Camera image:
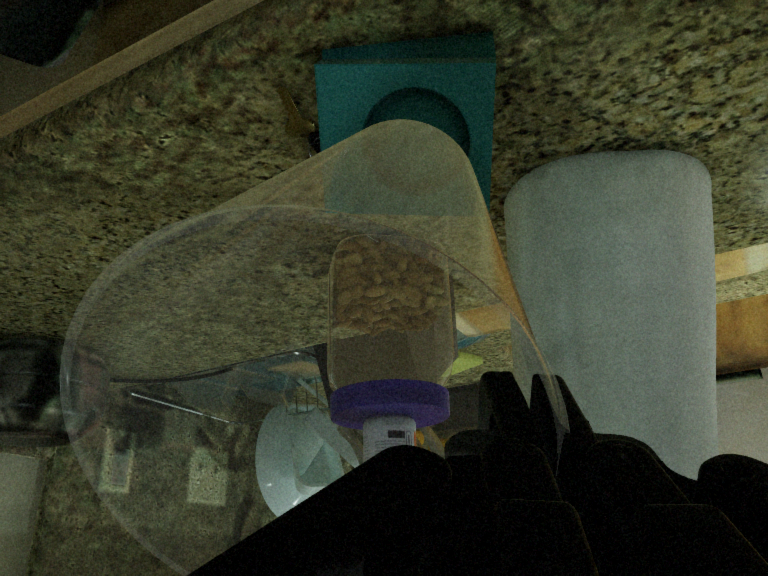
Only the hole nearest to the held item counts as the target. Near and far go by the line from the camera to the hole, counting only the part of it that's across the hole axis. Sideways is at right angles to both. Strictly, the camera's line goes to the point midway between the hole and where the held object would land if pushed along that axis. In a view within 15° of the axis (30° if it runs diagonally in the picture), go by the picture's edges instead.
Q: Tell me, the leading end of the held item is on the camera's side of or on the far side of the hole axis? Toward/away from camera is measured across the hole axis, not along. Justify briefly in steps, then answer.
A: Leading end at (404, 189), hole at (414, 143)
Gap along the axis ≈ 122.6 mm
Pushed straight in, it lands at (428, 125)
Its miss has a component of 21.7 px towards the camera
Scale that way ≈ 1.57 px/mm
Offset = 21.7 / 1.57 = 13.8 mm
Answer: camera's side

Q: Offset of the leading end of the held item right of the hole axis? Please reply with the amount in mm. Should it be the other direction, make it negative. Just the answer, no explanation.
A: 3.8

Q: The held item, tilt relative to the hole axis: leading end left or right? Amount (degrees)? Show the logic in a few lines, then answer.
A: Leading end at (404, 189)
50 mm back along its center line: (389, 229)
If it were straight, that would be at (388, 230)
The difference has a component of 0.3 px right
At about 2.51 px/mm, that's 0.3 / 2.51 = 0.1 mm
Its back end leans asin(0.1 / 50) = 0° that way
Answer: 0°

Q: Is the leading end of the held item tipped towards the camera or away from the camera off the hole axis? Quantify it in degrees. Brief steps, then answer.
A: If it were straight, the held item would be seen about 20° from end-on
It's seen about 20° from end-on
Its back end leans 20 - 20 = 0°
Answer: 0°
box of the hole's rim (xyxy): [360, 87, 469, 195]
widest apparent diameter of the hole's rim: 110 px
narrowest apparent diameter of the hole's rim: 107 px
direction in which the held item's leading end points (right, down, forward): [0.15, -0.45, 0.88]
